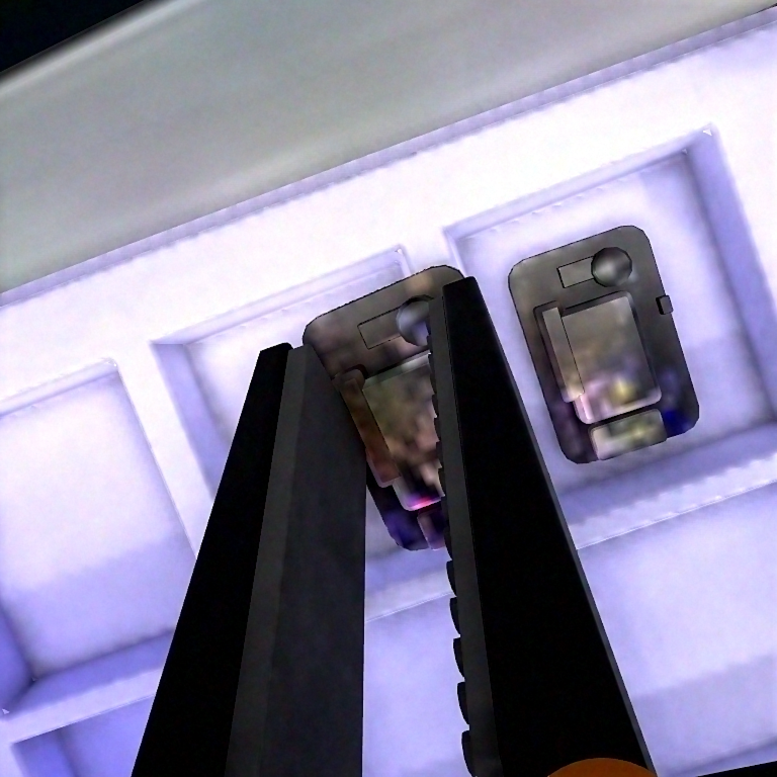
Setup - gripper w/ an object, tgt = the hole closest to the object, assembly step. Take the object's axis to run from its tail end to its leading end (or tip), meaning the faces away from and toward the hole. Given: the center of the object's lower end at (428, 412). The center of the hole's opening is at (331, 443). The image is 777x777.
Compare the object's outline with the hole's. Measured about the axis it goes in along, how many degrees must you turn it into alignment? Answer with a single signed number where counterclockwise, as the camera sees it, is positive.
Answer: -3 degrees
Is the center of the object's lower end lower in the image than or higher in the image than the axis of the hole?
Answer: higher
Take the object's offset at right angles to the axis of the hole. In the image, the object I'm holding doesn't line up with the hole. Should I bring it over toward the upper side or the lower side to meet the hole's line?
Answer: lower
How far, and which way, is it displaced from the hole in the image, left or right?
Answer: 16.8 mm right
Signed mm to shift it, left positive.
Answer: 16.8 mm
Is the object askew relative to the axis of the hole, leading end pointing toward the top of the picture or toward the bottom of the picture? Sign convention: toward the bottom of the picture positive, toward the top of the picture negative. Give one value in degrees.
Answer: -7
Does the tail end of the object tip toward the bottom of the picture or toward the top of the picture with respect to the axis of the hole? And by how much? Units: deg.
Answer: down, 7 degrees
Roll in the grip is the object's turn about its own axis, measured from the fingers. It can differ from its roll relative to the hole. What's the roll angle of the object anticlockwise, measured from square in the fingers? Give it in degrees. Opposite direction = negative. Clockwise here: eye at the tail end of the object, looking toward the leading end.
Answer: 4
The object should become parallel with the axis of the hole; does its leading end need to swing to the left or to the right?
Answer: left
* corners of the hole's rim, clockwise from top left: (148, 342), (402, 243), (514, 542), (266, 629)
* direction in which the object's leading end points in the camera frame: [0.12, -0.24, 0.96]
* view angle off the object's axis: 16 degrees
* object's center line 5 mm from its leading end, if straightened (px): (427, 417)
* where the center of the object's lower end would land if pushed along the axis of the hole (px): (428, 396)
